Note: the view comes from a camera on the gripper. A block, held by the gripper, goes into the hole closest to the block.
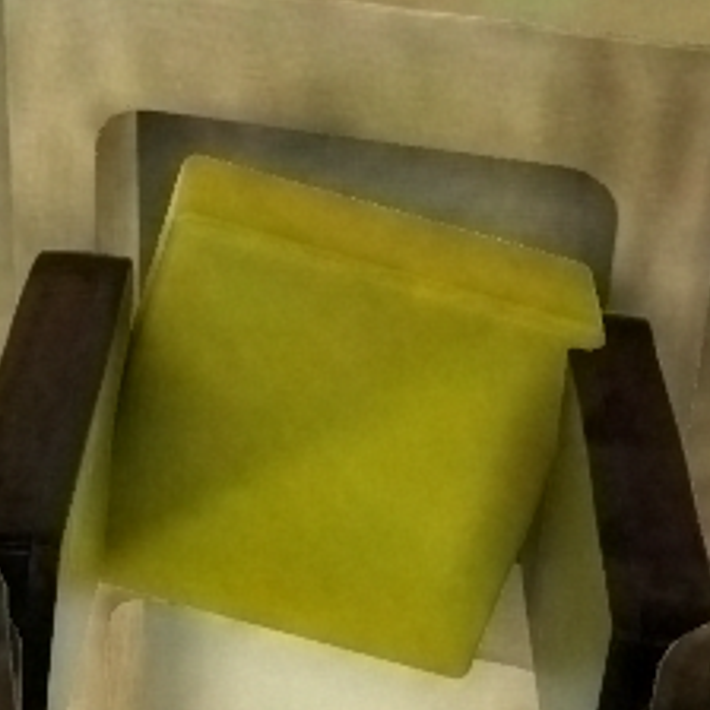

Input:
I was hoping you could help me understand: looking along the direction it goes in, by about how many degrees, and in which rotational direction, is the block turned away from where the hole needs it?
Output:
14° clockwise
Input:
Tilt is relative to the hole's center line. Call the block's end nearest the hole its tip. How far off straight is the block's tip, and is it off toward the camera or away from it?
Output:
9°, away from the camera
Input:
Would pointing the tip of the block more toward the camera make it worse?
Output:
No
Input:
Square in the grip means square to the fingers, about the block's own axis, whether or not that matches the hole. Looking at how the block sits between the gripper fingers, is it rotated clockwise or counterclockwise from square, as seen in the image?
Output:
Clockwise
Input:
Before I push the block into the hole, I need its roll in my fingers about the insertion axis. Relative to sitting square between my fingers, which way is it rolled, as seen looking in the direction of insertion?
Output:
Clockwise
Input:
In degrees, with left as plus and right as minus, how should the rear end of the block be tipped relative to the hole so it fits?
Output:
+8°
